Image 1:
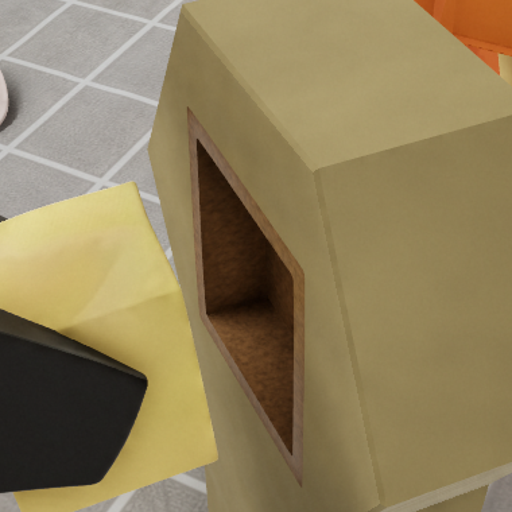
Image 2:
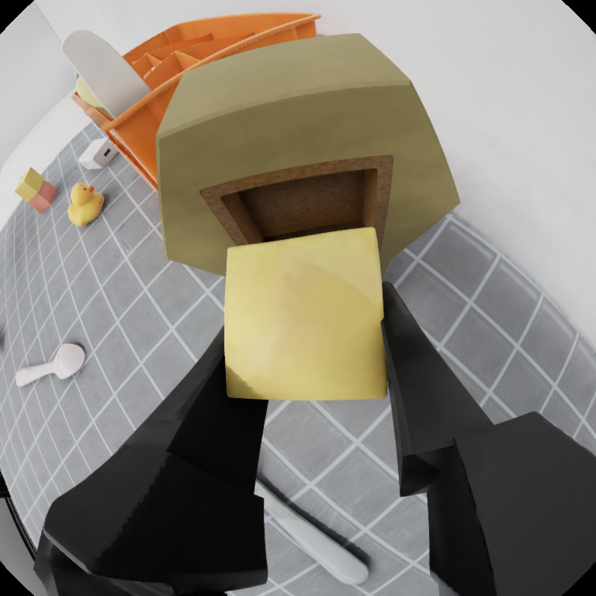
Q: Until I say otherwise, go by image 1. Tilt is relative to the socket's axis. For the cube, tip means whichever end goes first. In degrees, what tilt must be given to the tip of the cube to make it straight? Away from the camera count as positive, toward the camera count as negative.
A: +10°
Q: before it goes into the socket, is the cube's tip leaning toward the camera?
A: yes
